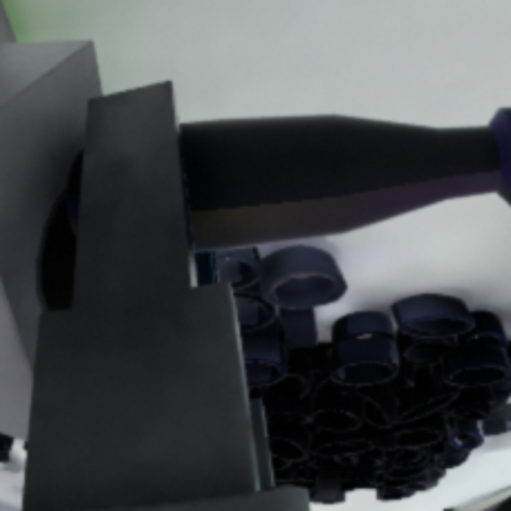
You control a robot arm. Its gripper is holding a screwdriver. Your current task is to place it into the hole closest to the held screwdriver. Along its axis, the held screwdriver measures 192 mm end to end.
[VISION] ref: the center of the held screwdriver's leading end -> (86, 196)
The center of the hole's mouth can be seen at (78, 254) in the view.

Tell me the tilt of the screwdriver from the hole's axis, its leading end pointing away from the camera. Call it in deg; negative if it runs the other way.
-2
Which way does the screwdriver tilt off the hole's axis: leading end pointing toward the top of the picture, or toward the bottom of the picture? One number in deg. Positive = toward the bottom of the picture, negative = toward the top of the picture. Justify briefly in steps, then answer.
Leading end at (86, 196)
50 mm back along its center line: (327, 176)
If it were straight, that would be at (326, 214)
The difference has a component of 38.6 px toward the top of the picture
At about 5.3 px/mm, that's 38.6 / 5.3 = 7.3 mm
Its rear end leans asin(7.3 / 50) = 8° that way, so its leading end points toward the bottom of the picture
Answer: 8
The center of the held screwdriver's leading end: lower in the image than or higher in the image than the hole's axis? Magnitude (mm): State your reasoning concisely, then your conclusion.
Leading end at (86, 196), hole at (78, 254)
Gap along the axis ≈ 1.3 mm
Pushed straight in, it lands at (80, 196)
Its miss has a component of 58.1 px toward the top of the picture
Scale that way ≈ 4.69 px/mm
Offset = 58.1 / 4.69 = 12.4 mm
Answer: Higher, 12.4 mm
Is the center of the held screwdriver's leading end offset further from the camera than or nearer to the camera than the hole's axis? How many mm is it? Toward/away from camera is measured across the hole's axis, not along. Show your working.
Leading end at (86, 196), hole at (78, 254)
Gap along the axis ≈ 1.3 mm
Pushed straight in, it lands at (80, 196)
Its miss has a component of 3.5 px nearer to the camera
Scale that way ≈ 2.17 px/mm
Offset = 3.5 / 2.17 = 1.6 mm
Answer: Nearer, 1.6 mm
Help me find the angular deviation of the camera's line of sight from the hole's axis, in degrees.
63°
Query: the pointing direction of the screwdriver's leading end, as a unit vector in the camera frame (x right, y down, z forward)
[-0.94, 0.09, 0.33]
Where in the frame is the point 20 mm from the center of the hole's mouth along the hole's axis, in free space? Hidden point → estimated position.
(166, 264)
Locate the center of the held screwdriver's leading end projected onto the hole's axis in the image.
(83, 255)
